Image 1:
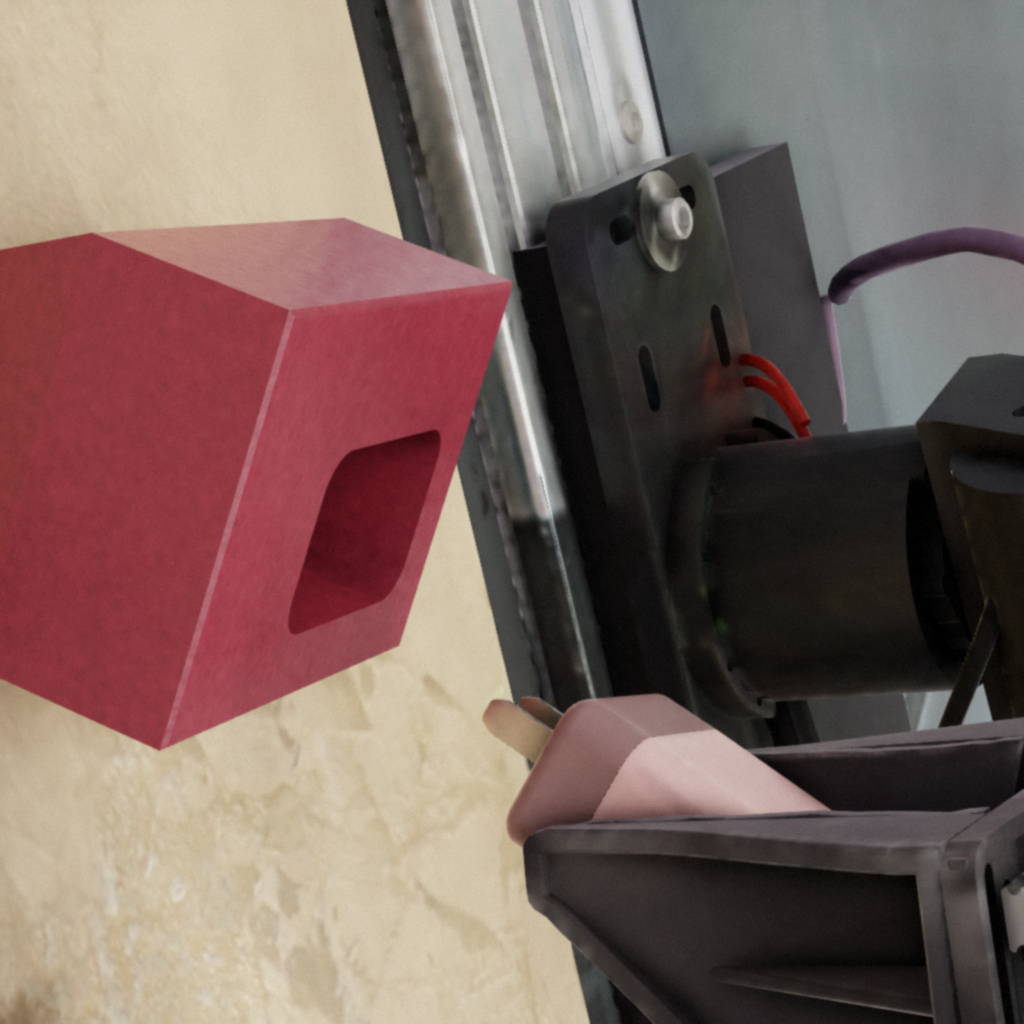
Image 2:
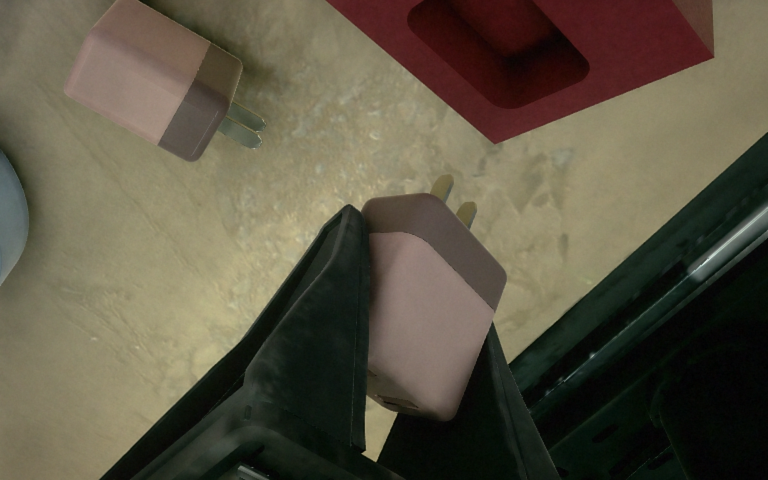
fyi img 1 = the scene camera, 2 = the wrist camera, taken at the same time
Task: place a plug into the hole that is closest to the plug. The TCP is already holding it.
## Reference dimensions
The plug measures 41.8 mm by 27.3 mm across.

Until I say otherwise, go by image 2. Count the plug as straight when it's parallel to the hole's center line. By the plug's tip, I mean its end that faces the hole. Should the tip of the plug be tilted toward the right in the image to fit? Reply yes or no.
no
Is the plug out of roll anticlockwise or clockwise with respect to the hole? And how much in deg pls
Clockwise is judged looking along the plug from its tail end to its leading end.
Clockwise, 7°
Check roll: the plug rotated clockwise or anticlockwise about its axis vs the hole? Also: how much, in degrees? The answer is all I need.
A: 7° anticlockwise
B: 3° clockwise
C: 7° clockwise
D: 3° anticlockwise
C
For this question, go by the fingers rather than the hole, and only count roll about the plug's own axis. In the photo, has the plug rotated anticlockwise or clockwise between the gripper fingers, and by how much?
It has rotated 12° clockwise between the fingers.
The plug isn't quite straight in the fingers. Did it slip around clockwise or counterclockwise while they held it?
It slipped around clockwise, 12 degrees.
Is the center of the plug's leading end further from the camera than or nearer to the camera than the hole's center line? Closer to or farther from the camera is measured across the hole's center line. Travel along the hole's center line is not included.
Further
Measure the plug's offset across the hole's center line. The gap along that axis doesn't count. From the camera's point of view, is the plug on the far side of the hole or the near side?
The far side
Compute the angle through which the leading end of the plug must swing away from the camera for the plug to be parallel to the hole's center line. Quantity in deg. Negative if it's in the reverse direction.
1
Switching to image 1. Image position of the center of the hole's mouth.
(367, 529)
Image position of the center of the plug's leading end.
(503, 706)
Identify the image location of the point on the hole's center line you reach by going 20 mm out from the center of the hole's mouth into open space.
(475, 574)
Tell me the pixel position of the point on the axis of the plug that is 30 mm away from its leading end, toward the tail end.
(644, 803)
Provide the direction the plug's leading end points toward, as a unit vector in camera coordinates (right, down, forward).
[-0.78, -0.51, 0.37]
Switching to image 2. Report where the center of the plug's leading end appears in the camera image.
(459, 189)
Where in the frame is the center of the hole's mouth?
(498, 45)
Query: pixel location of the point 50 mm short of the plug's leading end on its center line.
(393, 344)
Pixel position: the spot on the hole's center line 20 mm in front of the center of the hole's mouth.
(489, 104)
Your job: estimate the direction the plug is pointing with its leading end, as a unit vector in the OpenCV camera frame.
[0.38, -0.82, 0.42]
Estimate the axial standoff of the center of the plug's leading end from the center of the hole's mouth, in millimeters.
25.8 mm
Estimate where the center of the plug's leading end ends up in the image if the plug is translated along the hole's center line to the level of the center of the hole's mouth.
(471, 118)
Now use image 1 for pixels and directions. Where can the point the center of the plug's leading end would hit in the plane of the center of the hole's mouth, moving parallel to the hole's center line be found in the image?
(370, 650)
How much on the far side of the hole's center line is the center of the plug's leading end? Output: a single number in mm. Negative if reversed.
25.9
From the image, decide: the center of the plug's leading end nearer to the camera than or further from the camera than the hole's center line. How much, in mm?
Further, 25.9 mm
